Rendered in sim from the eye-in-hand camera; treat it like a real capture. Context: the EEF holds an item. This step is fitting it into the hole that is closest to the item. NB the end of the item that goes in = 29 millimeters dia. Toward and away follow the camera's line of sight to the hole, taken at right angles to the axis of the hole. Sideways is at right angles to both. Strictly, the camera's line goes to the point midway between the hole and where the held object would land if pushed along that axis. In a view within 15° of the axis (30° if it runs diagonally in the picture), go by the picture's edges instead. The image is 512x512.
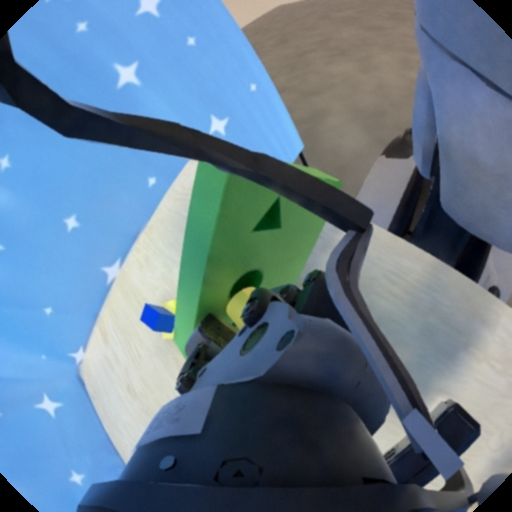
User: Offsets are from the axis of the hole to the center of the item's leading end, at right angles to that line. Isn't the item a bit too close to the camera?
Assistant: No
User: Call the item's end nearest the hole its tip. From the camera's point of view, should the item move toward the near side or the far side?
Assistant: Toward the near side.
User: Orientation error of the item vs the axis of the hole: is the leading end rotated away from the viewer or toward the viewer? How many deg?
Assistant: Away, 1 degree
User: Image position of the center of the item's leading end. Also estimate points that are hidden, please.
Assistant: (242, 301)
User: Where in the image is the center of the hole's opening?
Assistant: (246, 286)
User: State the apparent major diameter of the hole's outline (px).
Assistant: 42 px
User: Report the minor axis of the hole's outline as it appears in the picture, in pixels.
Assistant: 21 px
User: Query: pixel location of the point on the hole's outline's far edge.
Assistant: (252, 294)
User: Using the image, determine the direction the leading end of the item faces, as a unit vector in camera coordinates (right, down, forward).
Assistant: [-0.62, -0.55, 0.56]
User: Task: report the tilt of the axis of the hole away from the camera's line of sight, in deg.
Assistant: 61 degrees
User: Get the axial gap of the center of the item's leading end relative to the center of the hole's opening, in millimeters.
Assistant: 0.7 mm
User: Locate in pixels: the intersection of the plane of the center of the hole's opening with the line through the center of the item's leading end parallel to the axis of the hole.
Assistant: (241, 301)
